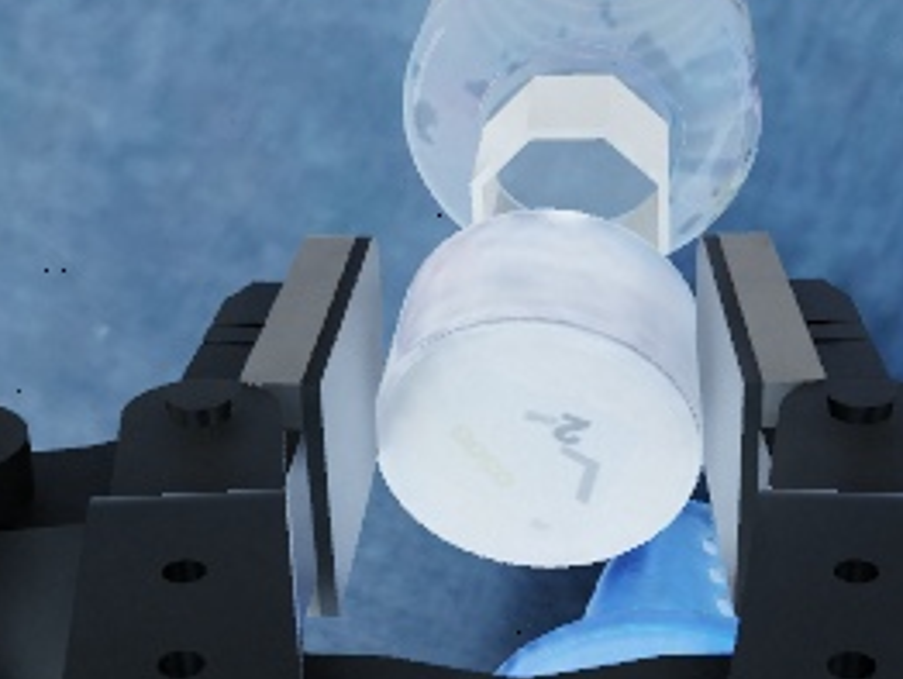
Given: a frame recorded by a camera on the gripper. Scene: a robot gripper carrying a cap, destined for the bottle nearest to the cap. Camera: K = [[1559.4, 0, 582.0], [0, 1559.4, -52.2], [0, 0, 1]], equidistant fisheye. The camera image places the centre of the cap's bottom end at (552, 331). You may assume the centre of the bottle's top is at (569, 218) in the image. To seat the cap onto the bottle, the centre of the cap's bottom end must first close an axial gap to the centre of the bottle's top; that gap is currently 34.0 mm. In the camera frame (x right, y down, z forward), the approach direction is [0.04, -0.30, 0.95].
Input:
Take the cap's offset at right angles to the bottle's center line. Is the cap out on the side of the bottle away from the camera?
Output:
No

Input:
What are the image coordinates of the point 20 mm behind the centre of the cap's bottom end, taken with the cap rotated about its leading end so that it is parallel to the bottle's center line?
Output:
(541, 435)

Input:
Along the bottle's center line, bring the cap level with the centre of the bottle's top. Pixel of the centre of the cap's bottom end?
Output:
(566, 194)

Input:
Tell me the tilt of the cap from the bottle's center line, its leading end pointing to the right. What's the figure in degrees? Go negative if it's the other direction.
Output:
+1

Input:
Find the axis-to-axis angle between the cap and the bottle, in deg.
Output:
5 degrees
